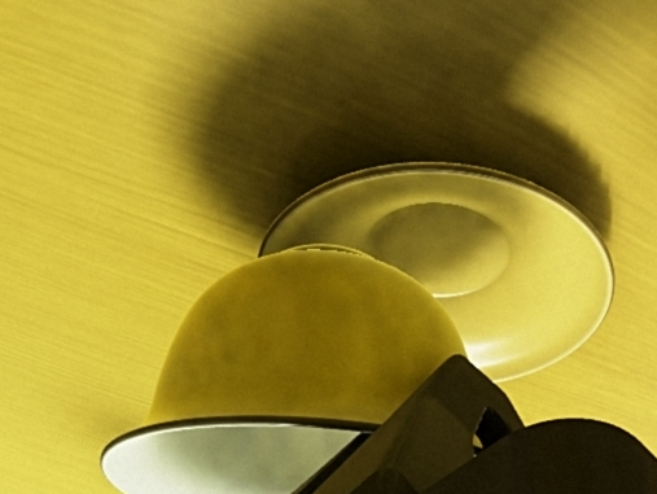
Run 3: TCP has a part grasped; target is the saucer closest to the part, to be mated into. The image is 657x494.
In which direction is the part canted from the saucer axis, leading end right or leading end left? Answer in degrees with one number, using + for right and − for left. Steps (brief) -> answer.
Leading end at (325, 283)
30 mm back along its center line: (319, 391)
If it were straight, that would be at (307, 387)
The difference has a component of 11.7 px right
At about 4.35 px/mm, that's 11.7 / 4.35 = 2.7 mm
Its back end leans asin(2.7 / 30) = 5° that way, so its leading end points left
=> -5
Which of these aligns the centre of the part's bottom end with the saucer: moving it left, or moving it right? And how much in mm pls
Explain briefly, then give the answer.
Leading end at (325, 283), saucer at (434, 301)
Gap along the axis ≈ 4.1 mm
Pushed straight in, it lands at (327, 270)
Its miss has a component of 109.7 px left
Scale that way ≈ 3.84 px/mm
Offset = 109.7 / 3.84 = 28.6 mm
=> Right, 28.6 mm
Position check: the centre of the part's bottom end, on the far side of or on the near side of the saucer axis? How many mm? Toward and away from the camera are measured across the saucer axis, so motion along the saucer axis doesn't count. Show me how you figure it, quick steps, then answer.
Leading end at (325, 283), saucer at (434, 301)
Gap along the axis ≈ 4.1 mm
Pushed straight in, it lands at (327, 270)
Its miss has a component of 18.7 px to the near side
Scale that way ≈ 2.31 px/mm
Offset = 18.7 / 2.31 = 8.1 mm
=> Near side, 8.1 mm
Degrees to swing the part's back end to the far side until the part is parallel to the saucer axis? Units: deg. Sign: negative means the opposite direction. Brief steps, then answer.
Leading end at (325, 283)
30 mm back along its center line: (319, 391)
If it were straight, that would be at (307, 387)
The difference has a component of 3.4 px to the far side
At about 2.04 px/mm, that's 3.4 / 2.04 = 1.7 mm
Its back end leans asin(1.7 / 30) = 3° that way, so its leading end points to the near side
=> -3
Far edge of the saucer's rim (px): (415, 383)
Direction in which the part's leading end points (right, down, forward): [0.01, -0.83, 0.55]
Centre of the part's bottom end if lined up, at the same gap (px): (433, 313)
